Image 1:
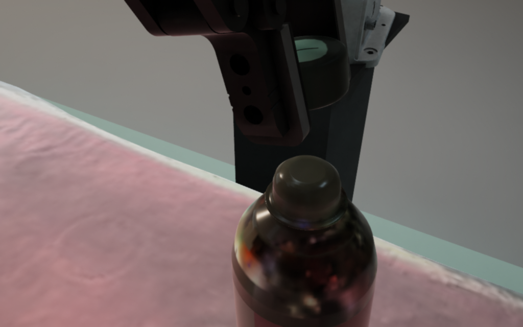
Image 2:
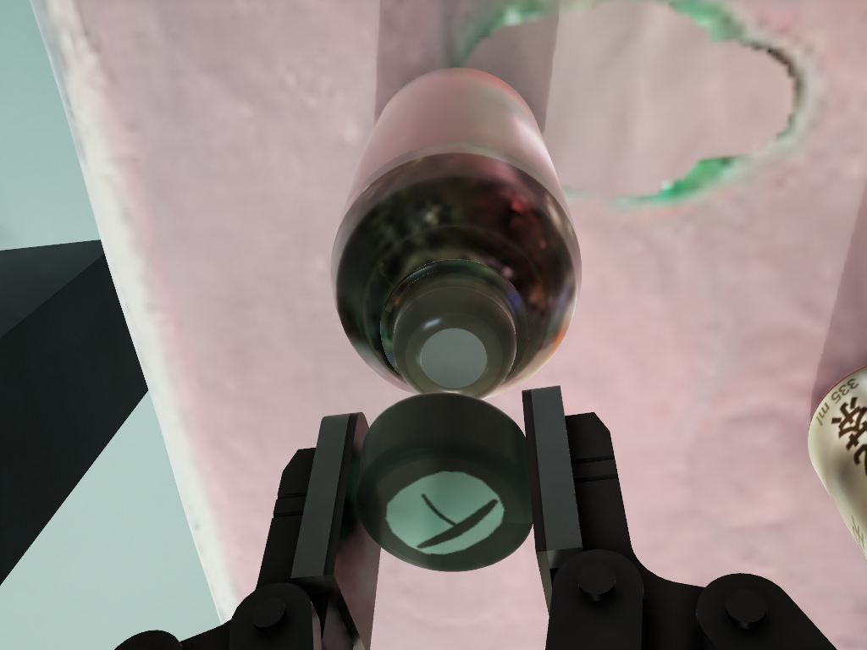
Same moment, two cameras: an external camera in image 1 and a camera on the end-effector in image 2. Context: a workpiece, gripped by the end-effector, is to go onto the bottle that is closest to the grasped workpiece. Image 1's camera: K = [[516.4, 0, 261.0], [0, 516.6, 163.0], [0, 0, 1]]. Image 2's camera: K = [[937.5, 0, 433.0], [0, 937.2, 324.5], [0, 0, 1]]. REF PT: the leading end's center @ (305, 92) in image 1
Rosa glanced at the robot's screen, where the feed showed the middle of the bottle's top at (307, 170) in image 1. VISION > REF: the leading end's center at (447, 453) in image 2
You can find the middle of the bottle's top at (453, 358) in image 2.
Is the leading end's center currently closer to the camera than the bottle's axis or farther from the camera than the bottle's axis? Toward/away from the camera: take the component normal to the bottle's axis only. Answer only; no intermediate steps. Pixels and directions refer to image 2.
Farther
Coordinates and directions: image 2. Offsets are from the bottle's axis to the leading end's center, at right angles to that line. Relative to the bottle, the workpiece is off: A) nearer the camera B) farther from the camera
B
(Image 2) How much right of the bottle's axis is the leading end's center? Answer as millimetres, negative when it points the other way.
0.3
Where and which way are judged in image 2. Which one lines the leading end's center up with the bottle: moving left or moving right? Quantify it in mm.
Left, 0.3 mm
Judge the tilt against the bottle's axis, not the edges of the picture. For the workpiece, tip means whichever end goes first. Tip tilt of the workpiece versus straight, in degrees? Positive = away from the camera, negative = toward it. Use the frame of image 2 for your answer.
-10°
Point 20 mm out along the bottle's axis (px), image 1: (311, 127)
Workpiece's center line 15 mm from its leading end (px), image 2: (443, 514)
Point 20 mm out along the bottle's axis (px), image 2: (449, 402)
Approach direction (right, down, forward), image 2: [0.05, -0.38, 0.92]
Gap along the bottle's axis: 32.8 mm
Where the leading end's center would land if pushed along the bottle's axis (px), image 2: (453, 374)
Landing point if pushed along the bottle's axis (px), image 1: (299, 166)
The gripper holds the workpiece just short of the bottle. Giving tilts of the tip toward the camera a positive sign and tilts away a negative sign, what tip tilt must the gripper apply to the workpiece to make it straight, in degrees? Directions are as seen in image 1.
-5°
